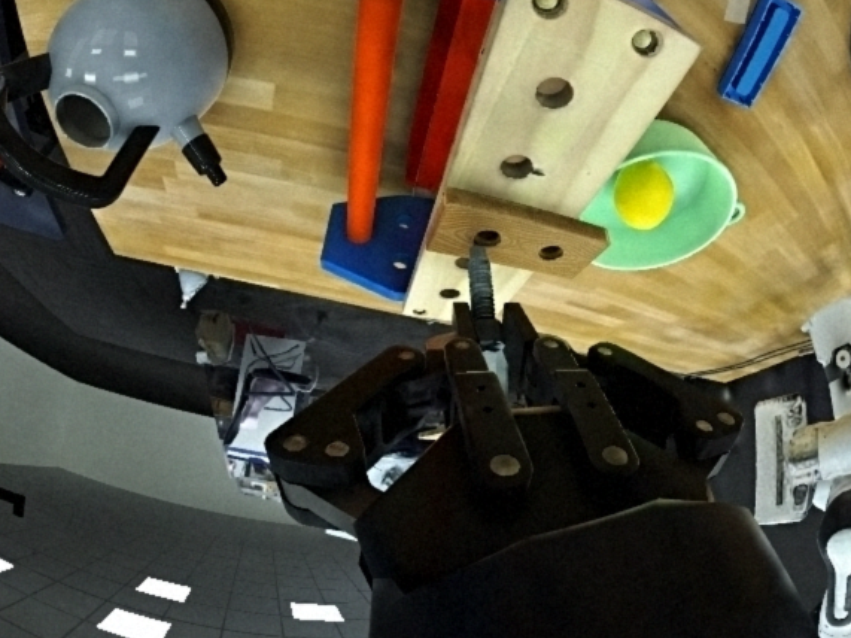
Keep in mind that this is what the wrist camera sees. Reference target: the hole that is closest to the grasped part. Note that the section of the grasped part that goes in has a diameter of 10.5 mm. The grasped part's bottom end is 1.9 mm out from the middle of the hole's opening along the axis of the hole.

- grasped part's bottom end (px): (477,249)
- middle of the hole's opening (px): (487,239)
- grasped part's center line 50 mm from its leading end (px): (485,343)
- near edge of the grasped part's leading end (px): (477,244)
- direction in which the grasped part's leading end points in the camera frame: [0.02, -0.90, 0.44]
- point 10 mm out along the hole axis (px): (488,256)
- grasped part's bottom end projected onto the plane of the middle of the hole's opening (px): (477,246)

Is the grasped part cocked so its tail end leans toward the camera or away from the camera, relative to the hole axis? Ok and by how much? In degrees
toward, 1°

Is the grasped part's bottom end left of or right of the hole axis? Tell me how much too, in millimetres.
left, 5.3 mm

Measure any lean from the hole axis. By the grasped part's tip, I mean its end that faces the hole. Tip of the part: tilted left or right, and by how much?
Left by 3°

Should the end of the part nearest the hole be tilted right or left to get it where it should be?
right

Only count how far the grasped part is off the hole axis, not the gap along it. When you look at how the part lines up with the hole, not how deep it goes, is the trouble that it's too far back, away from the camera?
Yes

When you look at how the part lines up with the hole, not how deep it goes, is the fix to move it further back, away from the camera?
No
